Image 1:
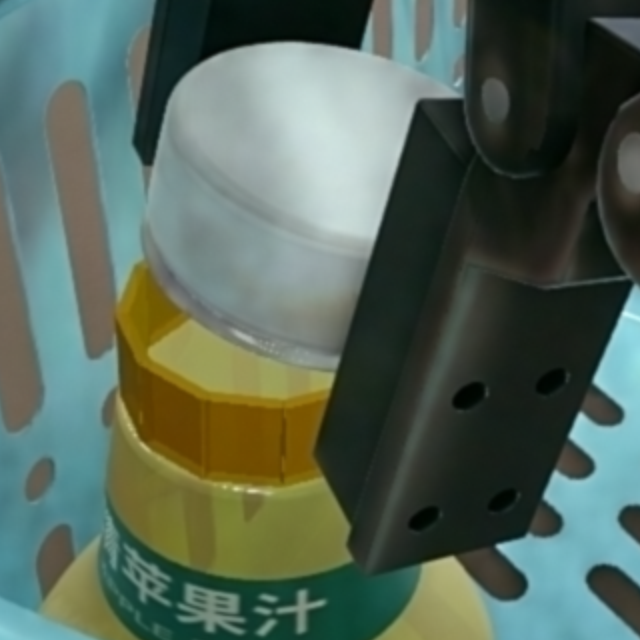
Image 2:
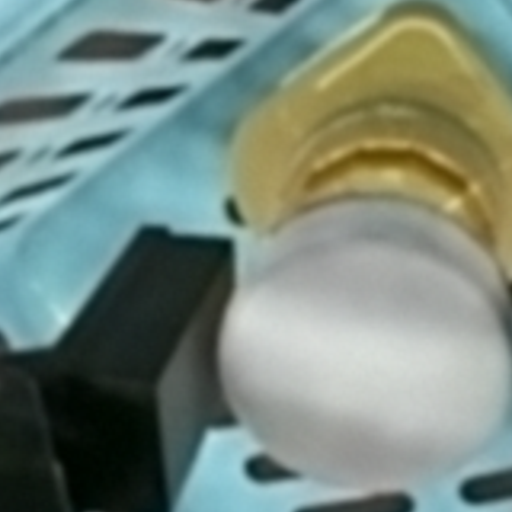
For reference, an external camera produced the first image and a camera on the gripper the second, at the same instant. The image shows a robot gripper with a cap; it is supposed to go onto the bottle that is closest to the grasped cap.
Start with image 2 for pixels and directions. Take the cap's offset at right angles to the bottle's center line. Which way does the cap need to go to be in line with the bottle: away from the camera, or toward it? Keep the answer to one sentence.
It needs to go toward the camera.

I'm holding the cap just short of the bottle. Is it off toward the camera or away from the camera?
It's off away from the camera.

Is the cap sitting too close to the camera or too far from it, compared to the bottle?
Too far

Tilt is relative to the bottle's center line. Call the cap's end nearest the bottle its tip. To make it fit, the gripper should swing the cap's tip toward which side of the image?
Left

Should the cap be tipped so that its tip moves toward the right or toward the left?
Its tip should move toward the left.

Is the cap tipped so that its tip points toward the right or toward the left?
Its tip points toward the right.

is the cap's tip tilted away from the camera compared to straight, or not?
no

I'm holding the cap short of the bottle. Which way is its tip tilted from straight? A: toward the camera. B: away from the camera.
A

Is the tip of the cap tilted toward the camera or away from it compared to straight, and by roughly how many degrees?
Toward the camera, 9°
